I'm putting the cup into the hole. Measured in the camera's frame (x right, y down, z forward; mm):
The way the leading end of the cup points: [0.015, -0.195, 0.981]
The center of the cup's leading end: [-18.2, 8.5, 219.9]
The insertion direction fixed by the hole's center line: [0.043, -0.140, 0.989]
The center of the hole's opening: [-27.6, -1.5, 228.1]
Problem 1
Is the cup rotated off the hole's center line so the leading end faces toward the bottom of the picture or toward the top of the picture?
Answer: Up
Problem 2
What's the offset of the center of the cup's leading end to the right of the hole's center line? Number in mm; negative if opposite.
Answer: 10
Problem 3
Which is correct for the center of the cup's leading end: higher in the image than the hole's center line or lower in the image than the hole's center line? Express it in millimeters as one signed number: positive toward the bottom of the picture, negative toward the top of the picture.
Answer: 9
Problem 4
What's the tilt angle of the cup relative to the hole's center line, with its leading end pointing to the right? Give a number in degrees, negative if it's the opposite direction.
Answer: -2
